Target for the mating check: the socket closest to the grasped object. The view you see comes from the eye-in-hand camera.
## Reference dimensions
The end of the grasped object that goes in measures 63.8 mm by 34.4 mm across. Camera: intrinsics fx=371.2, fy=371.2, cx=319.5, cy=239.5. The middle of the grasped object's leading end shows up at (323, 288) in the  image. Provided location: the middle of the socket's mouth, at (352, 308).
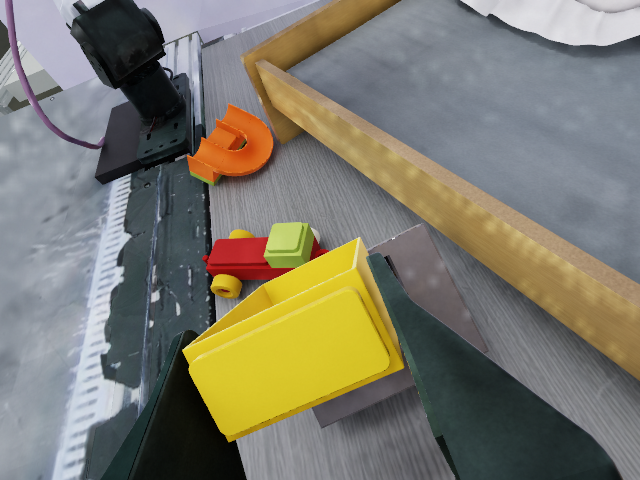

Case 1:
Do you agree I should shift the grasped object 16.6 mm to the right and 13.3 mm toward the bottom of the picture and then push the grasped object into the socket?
No. Swing the grasped object's tail end 3° to the right and 6° toward the top of the picture, pivoting on its leading end. Then make that move, and slide it straight in.
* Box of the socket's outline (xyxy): [287, 254, 418, 362]
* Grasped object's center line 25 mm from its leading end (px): (317, 299)
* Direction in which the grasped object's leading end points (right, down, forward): [0.12, -0.10, 0.99]
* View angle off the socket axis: 10°
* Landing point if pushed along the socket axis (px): (324, 286)
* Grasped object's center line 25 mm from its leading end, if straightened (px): (319, 294)
